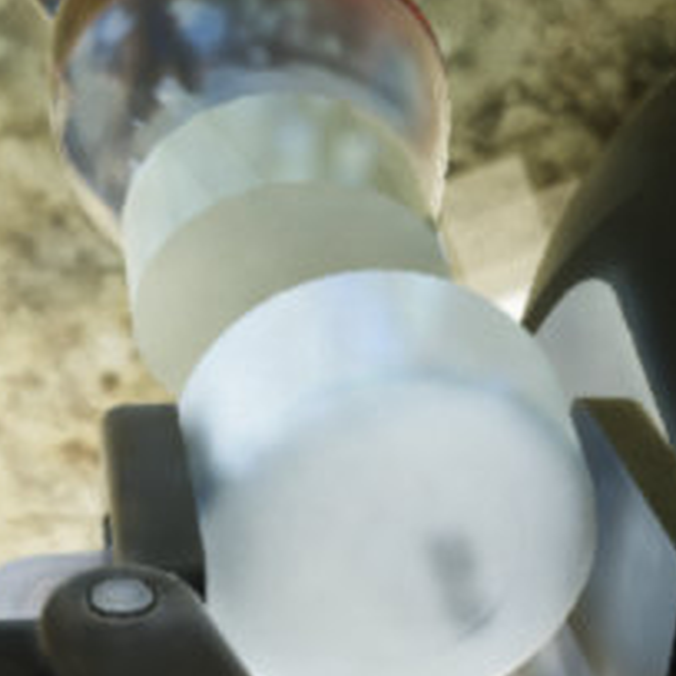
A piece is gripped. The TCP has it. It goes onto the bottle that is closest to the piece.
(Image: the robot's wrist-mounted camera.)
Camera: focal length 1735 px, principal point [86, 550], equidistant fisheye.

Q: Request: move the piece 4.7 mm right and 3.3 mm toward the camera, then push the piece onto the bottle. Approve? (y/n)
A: No. That move goes the wrong way. Swing the piece's back end 15° away from the camera, pivoting on its leading end. Move the piece 4.7 mm left and 3.3 mm toward the camera. Then guide it straight on.
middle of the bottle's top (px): [292, 311]
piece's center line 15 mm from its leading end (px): [389, 532]
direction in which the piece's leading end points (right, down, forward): [0.01, -0.55, 0.83]
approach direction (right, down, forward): [-0.05, -0.75, 0.66]
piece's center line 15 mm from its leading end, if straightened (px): [394, 562]
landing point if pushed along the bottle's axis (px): [339, 323]
